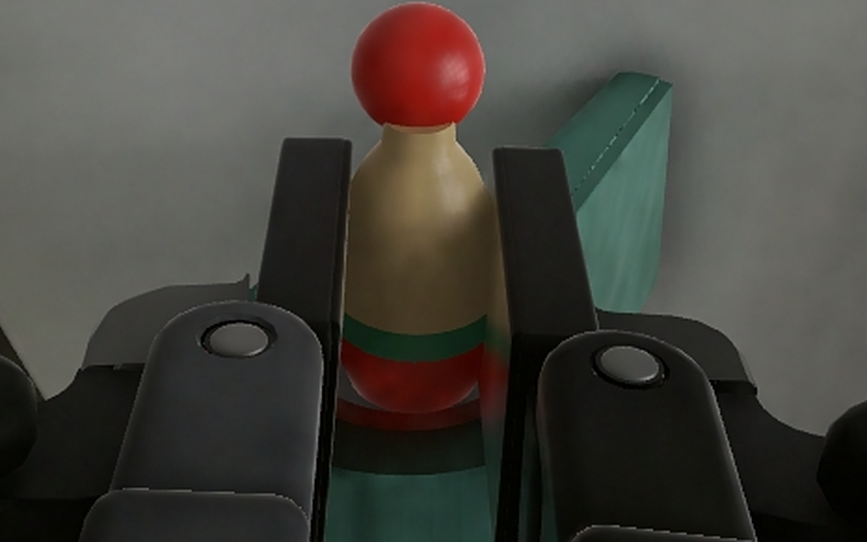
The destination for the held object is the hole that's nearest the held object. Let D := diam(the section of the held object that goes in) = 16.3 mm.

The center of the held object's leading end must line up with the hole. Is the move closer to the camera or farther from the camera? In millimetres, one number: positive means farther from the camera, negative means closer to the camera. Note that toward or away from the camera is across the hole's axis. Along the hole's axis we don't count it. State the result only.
6.1
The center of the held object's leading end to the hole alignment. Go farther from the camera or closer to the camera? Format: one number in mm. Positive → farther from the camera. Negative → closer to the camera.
6.1
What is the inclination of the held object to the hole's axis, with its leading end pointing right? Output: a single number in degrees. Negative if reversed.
-1.5
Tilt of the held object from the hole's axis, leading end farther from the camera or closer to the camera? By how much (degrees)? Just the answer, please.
0.0 deg
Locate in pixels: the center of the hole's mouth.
(410, 342)
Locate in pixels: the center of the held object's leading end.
(413, 377)
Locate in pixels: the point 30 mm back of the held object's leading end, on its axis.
(419, 106)
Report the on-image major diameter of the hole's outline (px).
218 px
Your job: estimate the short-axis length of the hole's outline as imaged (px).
131 px
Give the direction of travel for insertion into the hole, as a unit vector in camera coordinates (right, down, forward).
[0.00, 0.89, 0.46]
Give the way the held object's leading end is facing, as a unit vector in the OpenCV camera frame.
[-0.03, 0.89, 0.46]
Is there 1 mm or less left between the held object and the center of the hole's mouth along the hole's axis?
Yes
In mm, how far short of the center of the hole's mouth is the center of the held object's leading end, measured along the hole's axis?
0.3 mm
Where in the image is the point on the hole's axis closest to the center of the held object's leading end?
(410, 340)
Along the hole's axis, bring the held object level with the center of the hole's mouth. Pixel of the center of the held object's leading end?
(413, 380)
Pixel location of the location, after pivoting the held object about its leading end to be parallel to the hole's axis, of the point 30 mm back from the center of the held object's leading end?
(410, 106)
